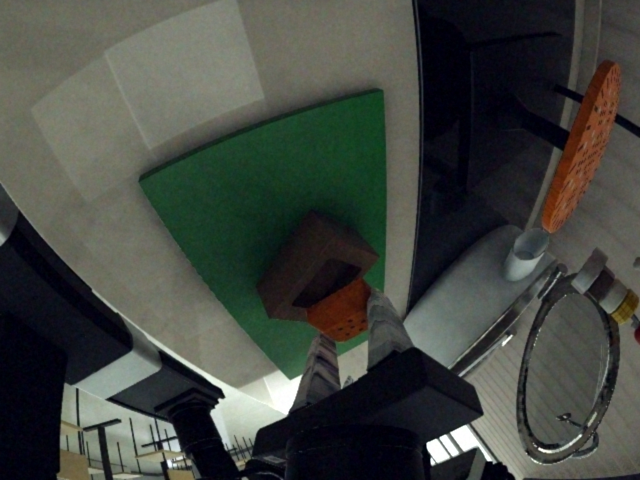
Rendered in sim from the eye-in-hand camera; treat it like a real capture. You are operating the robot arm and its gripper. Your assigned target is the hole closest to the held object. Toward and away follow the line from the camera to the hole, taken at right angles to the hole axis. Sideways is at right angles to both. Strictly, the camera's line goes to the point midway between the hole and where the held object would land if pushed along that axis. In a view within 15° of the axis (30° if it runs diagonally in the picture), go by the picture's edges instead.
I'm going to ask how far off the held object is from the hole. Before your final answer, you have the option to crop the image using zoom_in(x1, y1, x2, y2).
zoom_in(280, 230, 430, 380)
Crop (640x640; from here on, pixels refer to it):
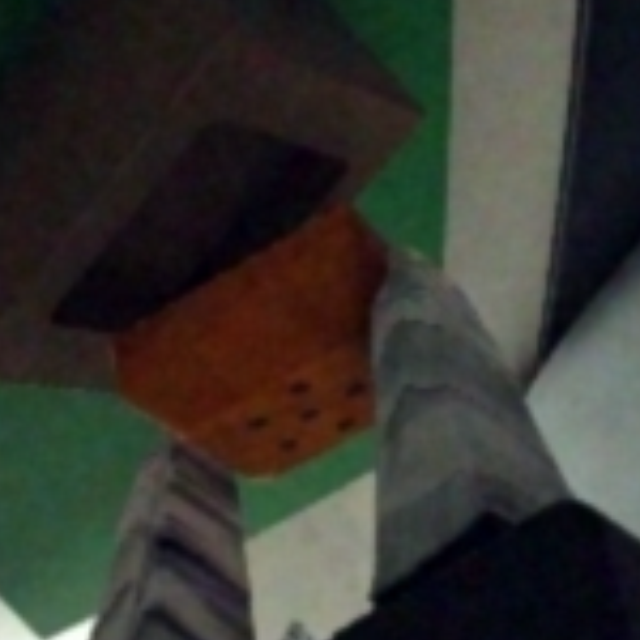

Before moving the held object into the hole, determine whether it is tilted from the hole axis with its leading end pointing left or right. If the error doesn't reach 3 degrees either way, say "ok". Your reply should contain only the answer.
right

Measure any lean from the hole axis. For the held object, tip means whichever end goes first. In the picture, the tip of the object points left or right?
right

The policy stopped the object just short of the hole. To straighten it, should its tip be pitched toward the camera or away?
Its tip should be pitched toward the camera.

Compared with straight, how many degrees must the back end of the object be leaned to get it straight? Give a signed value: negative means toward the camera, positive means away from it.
+8°

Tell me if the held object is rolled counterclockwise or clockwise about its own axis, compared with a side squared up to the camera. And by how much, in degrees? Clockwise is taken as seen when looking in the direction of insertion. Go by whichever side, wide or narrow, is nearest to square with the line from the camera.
counterclockwise, 19 degrees

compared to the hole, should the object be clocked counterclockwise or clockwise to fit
counterclockwise

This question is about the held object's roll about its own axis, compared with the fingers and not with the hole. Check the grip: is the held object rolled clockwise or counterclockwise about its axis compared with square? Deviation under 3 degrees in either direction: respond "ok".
clockwise

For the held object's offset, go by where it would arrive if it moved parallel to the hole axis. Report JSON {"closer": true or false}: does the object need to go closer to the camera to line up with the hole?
{"closer": true}

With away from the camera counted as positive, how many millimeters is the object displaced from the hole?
6.5 mm

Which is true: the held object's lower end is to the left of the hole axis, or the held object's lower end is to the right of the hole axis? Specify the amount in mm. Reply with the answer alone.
right, 3.3 mm

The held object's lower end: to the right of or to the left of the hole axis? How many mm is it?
right, 3.3 mm
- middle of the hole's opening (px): [203, 243]
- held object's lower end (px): [277, 317]
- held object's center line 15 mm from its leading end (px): [302, 393]
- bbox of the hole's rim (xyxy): [42, 115, 355, 344]
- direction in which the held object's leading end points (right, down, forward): [-0.19, -0.61, 0.77]
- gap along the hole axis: 15.5 mm
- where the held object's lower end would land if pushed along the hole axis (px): [231, 250]
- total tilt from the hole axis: 15 degrees
